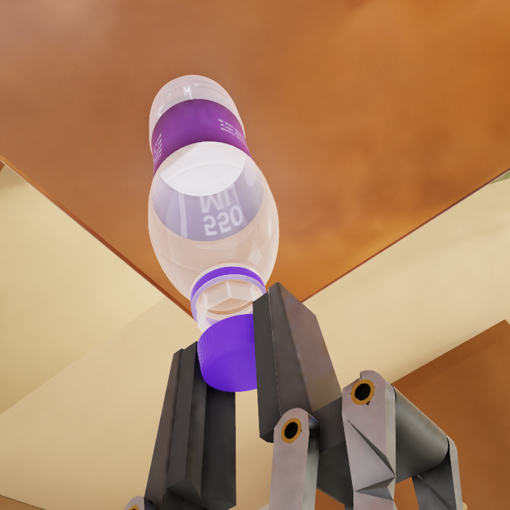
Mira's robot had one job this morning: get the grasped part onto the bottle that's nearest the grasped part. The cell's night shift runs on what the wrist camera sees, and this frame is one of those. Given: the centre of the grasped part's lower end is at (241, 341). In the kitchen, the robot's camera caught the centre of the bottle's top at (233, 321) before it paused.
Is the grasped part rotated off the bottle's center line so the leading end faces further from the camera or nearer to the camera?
Nearer

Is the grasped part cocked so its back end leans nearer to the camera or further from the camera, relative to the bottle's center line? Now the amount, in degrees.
7 deg further

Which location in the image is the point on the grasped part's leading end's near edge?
(236, 314)

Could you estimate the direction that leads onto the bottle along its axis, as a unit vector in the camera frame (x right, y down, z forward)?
[-0.17, -0.59, 0.79]

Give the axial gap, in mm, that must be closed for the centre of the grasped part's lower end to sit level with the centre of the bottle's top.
11.0 mm

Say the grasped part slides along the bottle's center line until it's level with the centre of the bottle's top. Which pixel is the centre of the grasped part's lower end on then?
(237, 320)
